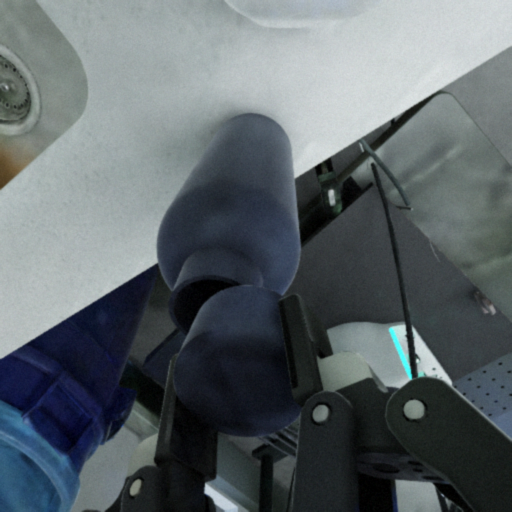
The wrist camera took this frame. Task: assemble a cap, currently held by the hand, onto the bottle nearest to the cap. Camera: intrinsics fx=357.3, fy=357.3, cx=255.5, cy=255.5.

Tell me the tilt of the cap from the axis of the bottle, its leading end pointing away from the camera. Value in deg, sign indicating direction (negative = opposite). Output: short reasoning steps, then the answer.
Leading end at (250, 334)
20 mm back along its center line: (243, 371)
If it were straight, that would be at (246, 379)
The difference has a component of 6.6 px toward the camera
At about 2.07 px/mm, that's 6.6 / 2.07 = 3.2 mm
Its rear end leans asin(3.2 / 20) = 9° that way, so its leading end points away from the camera
So: 9
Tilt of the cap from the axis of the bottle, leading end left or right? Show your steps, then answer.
Leading end at (250, 334)
20 mm back along its center line: (243, 371)
If it were straight, that would be at (246, 379)
The difference has a component of 4.1 px left
At about 3.09 px/mm, that's 4.1 / 3.09 = 1.3 mm
Its rear end leans asin(1.3 / 20) = 4° that way, so its leading end points right
So: right
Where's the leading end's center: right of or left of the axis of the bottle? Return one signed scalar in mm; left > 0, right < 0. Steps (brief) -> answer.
Leading end at (250, 334), bottle at (214, 312)
Gap along the axis ≈ 9.5 mm
Pushed straight on, it lands at (252, 317)
Its miss has a component of 38.3 px right
Scale that way ≈ 2.54 px/mm
Offset = 38.3 / 2.54 = 15.1 mm
So: -15.1
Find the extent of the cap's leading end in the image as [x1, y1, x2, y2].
[194, 284, 307, 379]
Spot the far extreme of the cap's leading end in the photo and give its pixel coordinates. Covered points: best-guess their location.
(241, 378)
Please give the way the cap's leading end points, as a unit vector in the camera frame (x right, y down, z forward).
[0.10, -0.38, 0.92]
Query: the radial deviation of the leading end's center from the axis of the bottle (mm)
15.1
